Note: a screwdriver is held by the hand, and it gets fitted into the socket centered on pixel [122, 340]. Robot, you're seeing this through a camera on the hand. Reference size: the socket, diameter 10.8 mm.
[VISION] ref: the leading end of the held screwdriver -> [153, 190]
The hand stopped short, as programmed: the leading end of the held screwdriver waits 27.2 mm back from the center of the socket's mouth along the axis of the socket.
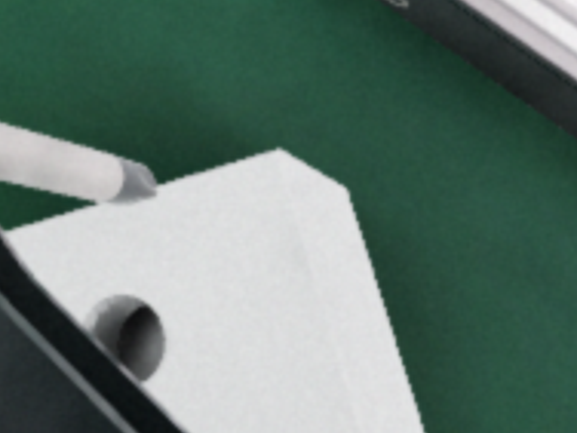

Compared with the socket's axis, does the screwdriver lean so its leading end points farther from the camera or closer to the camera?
closer
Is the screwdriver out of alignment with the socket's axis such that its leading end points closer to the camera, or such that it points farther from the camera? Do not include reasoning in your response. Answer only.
closer
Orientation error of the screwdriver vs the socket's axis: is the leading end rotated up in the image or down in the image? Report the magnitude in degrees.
2° up
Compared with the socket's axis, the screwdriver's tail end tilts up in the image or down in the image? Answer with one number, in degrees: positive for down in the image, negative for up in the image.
2
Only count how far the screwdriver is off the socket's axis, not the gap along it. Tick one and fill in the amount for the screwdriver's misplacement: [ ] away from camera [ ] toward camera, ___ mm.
Toward camera, 9 mm
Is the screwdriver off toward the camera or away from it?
toward
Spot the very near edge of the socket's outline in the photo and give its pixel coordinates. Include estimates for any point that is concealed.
[164, 353]
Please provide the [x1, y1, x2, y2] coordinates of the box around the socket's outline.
[80, 294, 165, 387]
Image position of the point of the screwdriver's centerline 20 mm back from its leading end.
[75, 169]
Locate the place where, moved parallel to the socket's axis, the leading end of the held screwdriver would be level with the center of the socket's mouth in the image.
[227, 221]
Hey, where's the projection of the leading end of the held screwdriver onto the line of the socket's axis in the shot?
[34, 325]
